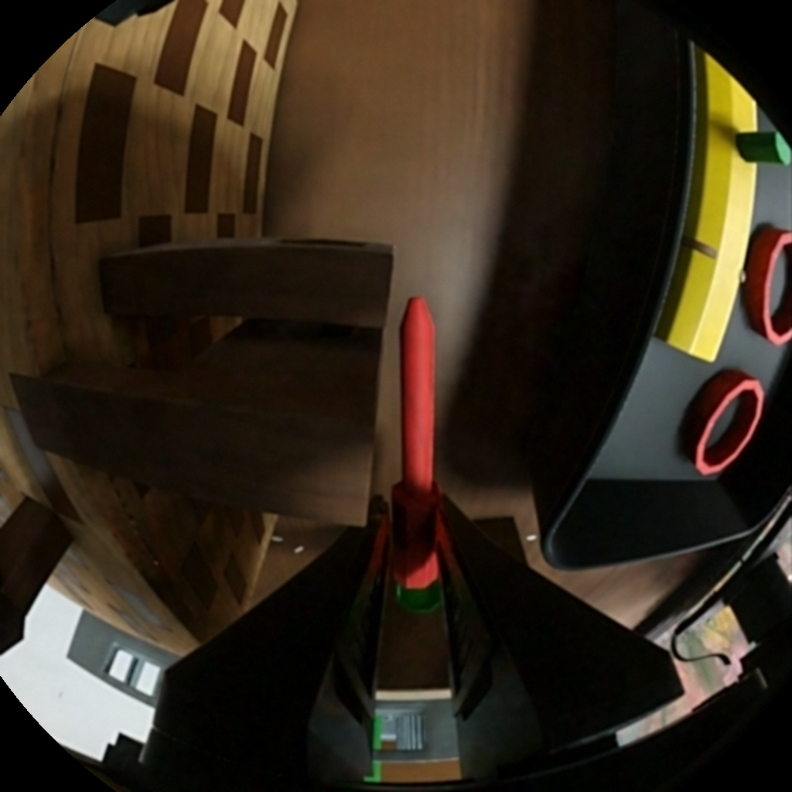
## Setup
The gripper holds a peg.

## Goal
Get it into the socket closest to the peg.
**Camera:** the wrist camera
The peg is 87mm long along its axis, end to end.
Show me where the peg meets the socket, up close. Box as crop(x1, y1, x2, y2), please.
crop(300, 450, 510, 660)
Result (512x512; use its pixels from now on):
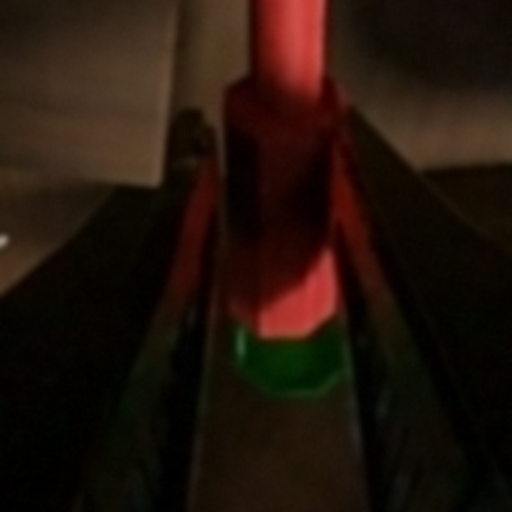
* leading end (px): [280, 301]
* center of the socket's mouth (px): [293, 343]
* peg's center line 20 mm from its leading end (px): [282, 198]
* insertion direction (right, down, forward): [0.03, 0.88, 0.48]
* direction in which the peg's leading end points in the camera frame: [0.02, 0.95, 0.32]
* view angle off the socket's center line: 28 deg
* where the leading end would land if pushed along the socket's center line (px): [279, 344]
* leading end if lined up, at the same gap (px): [296, 300]
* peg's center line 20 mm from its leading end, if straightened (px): [282, 218]

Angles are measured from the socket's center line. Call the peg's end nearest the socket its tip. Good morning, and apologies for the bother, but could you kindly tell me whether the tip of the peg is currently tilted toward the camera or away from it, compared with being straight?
Toward
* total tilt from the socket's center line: 10 deg
